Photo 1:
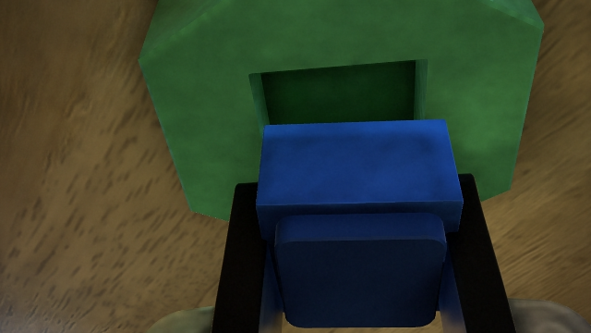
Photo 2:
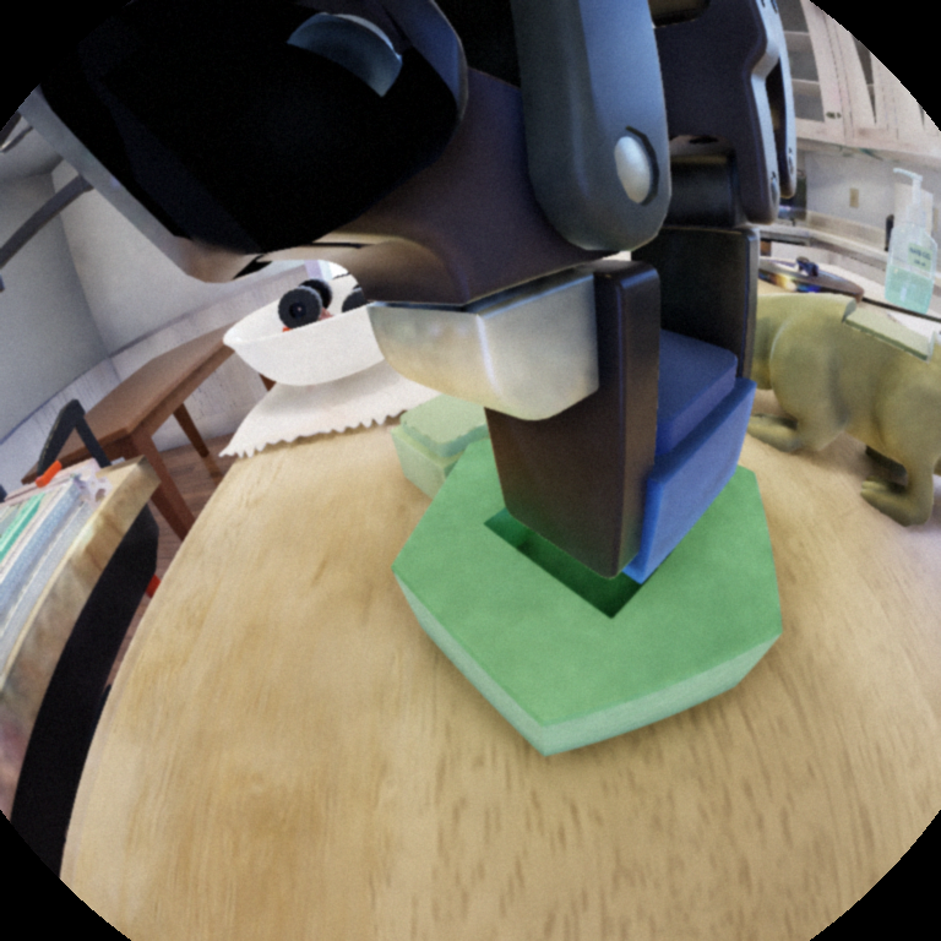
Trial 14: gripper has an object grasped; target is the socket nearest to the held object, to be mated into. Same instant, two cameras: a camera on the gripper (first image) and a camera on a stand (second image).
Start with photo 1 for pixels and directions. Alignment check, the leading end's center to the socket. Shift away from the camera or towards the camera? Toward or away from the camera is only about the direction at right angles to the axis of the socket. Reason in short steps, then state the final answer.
Photo 1: leading end at (354, 182), socket at (341, 133)
Photo 2: leading end at (622, 479), socket at (598, 517)
Let g be the gap along the axis, d the offset away from photo 1's camera, and s the offset to the right in photo 1
s ≈ 1.7 mm
In photo 1 it looks 9.9 mm out along the axis: 0.66 g + 0.75 d - 0.01 s = 9.9
In photo 2 it looks 7.0 mm out along the axis: 0.7 g - 0.41 d + 0.58 s = 7.0
Solving: g = 10.8 mm, d = 3.7 mm
Answer: Towards

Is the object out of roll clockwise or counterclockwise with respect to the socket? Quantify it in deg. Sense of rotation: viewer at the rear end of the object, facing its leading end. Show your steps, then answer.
Across its leading end, its midline runs from (272, 185) to (437, 180)
Matched to the socket, that would run from (273, 186) to (437, 179)
So it's rolled about 2° clockwise
Answer: Clockwise, 2°

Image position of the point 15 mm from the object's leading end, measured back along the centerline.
(357, 244)

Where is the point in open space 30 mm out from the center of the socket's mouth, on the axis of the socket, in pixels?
(349, 250)

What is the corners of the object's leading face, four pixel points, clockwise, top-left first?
(263, 124), (446, 118), (430, 232), (280, 235)

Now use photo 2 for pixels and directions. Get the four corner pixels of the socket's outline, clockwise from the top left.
(482, 523), (586, 448), (706, 508), (611, 619)

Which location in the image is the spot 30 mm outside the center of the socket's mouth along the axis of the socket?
(602, 379)

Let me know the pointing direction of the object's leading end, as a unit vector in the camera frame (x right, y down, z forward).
[0.18, 0.76, 0.62]

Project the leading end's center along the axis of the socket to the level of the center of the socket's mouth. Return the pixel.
(618, 521)

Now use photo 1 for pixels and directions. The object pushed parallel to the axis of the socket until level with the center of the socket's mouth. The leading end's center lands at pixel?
(351, 145)

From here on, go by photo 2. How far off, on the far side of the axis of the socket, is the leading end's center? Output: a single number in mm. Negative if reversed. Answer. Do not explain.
-0.6
